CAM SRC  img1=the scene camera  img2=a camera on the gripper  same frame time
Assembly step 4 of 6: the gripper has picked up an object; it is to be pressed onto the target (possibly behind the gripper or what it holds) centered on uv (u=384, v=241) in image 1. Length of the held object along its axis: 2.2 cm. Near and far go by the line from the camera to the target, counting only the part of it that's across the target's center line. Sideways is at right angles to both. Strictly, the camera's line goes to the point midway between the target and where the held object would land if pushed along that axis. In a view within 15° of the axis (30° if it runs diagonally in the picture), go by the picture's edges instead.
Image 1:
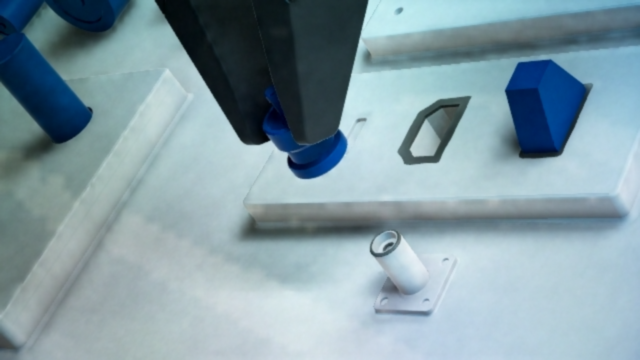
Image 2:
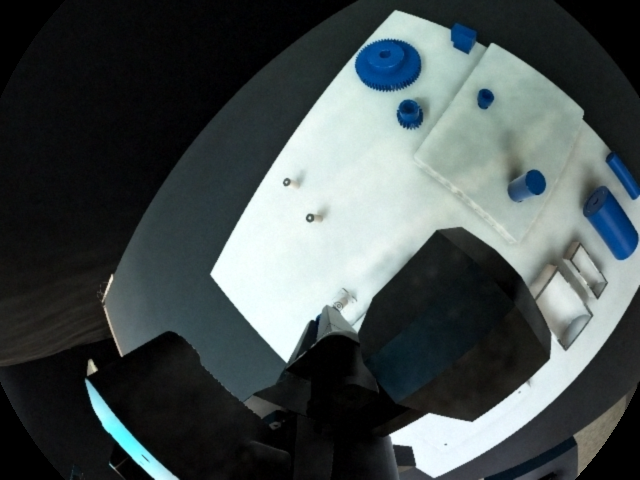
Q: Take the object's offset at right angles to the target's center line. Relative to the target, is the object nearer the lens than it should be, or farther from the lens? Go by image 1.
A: Farther

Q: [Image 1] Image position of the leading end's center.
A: (320, 157)

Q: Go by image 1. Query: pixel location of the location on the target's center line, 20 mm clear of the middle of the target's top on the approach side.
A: (342, 185)

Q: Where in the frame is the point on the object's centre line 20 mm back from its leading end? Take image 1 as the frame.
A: (275, 95)

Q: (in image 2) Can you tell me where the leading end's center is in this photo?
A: (332, 316)

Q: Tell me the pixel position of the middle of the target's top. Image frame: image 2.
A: (337, 306)

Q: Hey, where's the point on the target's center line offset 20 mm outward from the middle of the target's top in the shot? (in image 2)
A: (328, 314)

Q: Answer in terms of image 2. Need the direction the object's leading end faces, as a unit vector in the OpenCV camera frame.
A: [0.40, -0.03, 0.92]

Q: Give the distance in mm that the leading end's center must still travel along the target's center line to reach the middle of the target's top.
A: 26 mm

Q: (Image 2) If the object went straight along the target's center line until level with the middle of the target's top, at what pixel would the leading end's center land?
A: (343, 305)

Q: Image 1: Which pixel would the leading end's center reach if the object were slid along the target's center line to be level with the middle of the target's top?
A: (375, 231)
